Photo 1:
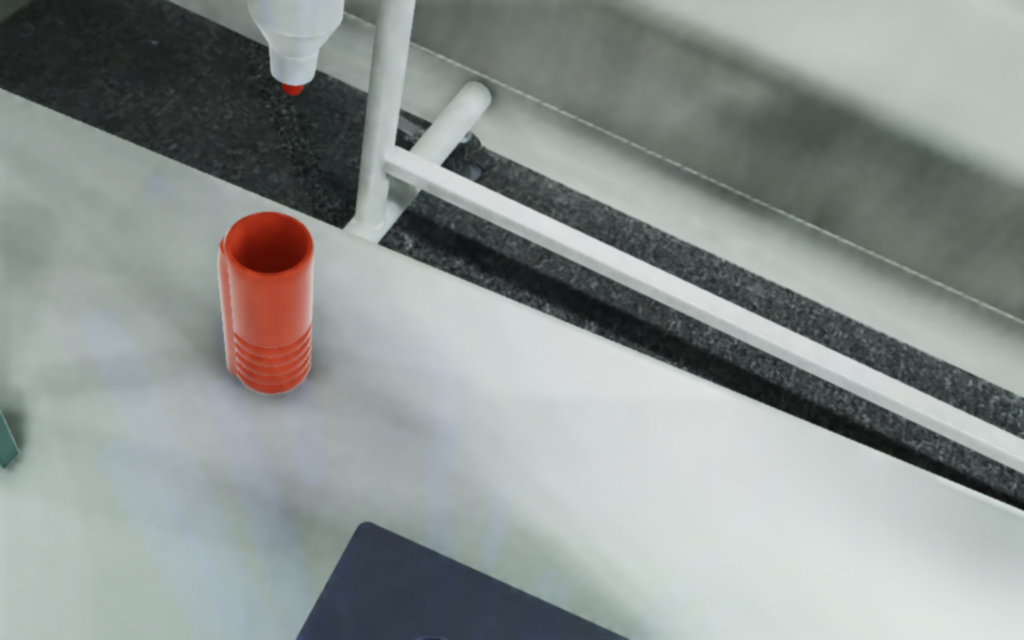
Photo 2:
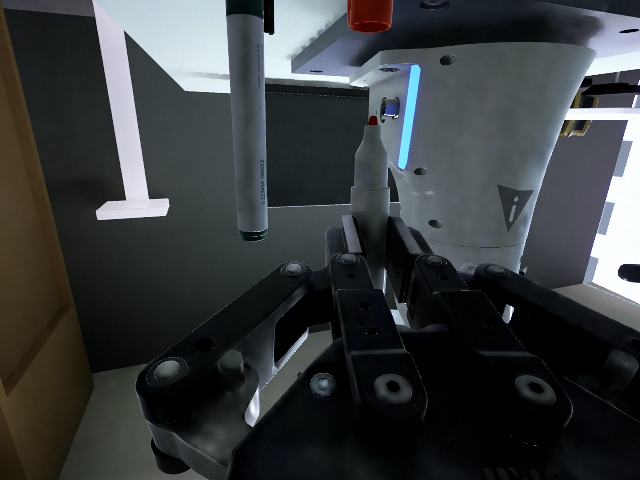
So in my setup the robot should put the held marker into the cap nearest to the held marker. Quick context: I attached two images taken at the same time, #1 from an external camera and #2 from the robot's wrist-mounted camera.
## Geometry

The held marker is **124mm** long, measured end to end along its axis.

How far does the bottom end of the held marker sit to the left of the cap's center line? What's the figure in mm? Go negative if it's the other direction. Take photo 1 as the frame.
-4
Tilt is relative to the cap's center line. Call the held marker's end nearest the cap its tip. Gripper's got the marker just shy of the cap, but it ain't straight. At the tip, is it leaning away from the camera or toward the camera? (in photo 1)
Toward
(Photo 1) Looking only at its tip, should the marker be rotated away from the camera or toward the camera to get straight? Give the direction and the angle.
Away from the camera, 4.1°
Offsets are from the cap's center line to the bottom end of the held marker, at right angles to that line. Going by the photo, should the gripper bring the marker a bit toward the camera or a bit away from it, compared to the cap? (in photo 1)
A bit toward the camera, 5 mm.
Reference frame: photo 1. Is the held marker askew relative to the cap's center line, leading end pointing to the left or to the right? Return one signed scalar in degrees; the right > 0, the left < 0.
-1.4
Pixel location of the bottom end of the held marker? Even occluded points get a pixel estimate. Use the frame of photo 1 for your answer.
[291, 92]
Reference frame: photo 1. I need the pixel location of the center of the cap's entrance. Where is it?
[269, 243]
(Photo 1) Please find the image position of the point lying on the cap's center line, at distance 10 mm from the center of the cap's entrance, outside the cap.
[268, 208]
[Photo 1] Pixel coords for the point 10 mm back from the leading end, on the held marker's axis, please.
[294, 42]
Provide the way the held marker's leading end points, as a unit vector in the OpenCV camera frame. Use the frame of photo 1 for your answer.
[-0.21, 0.64, 0.74]
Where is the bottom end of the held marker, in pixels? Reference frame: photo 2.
[373, 115]
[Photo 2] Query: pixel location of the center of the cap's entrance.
[370, 26]
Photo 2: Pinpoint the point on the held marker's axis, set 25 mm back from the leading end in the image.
[370, 175]
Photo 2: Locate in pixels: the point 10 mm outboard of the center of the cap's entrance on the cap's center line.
[368, 54]
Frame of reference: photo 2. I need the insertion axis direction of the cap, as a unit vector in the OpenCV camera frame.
[0.01, -0.95, -0.31]
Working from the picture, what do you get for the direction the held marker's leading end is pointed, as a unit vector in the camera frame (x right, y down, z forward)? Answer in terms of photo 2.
[0.01, -0.97, -0.24]
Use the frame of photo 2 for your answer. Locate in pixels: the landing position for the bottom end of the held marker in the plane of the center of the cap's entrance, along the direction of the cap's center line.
[378, 23]
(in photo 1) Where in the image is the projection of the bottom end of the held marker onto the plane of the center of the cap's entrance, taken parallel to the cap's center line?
[289, 225]
